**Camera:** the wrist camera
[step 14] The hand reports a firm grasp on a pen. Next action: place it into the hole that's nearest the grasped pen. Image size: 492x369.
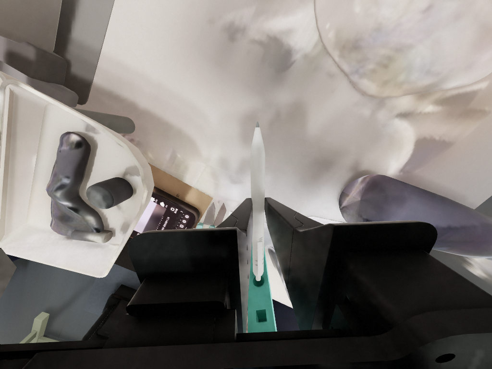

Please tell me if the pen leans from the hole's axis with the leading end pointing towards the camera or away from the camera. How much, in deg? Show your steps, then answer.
If it were straight, the pen would be seen about 39° from end-on
It's seen about 37° from end-on
Its tail end leans 39 - 37 = 2° towards the camera, so its leading end points away from the camera
Answer: Away, 2°

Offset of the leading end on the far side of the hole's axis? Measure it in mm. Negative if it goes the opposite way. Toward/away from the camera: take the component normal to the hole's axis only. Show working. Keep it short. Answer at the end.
Leading end at (258, 279), hole at (258, 280)
Gap along the axis ≈ 4.7 mm
Pushed straight in, it lands at (259, 282)
Its miss has a component of 1.8 px towards the camera
Scale that way ≈ 0.96 px/mm
Offset = 1.8 / 0.96 = 1.9 mm
Answer: -1.9

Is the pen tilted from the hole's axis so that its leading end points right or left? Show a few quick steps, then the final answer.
Leading end at (258, 279)
50 mm back along its center line: (257, 237)
If it were straight, that would be at (248, 237)
The difference has a component of 9.6 px right
At about 1.16 px/mm, that's 9.6 / 1.16 = 8.3 mm
Its tail end leans asin(8.3 / 50) = 10° that way, so its leading end points left
Answer: Left
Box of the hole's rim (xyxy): [252, 275, 264, 286]
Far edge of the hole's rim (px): (257, 275)
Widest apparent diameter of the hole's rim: 12 px
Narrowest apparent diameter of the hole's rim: 11 px
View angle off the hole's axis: 38°
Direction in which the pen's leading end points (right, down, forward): [0.03, 0.94, 0.34]
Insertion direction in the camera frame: [0.20, 0.93, 0.31]
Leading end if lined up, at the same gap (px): (257, 277)
